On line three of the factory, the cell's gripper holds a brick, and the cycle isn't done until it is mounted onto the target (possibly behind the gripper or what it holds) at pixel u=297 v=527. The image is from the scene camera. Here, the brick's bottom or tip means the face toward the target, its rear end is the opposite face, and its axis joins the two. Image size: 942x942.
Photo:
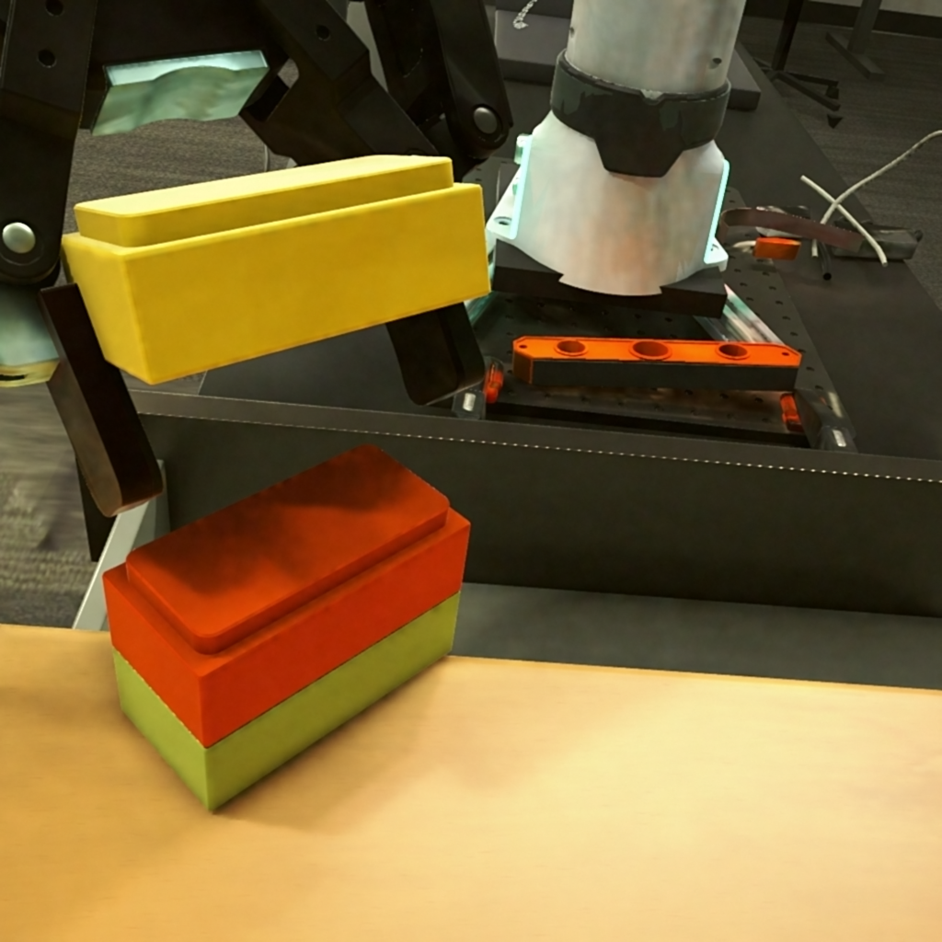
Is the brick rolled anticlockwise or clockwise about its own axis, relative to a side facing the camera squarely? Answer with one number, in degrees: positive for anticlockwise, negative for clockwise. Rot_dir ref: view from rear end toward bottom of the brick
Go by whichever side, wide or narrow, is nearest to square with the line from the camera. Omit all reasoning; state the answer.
26
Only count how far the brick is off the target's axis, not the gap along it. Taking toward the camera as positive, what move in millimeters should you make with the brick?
11.6 mm
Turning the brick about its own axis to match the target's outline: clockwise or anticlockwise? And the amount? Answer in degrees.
anticlockwise, 8°
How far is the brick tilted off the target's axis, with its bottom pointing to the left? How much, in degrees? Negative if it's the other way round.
-10
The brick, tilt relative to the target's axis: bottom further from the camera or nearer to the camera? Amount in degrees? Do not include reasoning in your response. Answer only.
nearer, 17°
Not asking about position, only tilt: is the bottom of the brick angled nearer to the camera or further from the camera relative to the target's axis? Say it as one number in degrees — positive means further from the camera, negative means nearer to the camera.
-17
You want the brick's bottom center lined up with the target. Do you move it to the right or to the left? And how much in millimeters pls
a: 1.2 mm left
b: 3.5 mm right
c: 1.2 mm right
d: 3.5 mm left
c
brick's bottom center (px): (293, 321)
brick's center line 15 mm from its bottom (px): (278, 234)
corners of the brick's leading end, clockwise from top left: (82, 350), (395, 274), (492, 294), (150, 386)
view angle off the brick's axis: 77°
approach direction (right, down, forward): [-0.12, 0.79, 0.61]
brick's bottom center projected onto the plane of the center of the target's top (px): (291, 488)
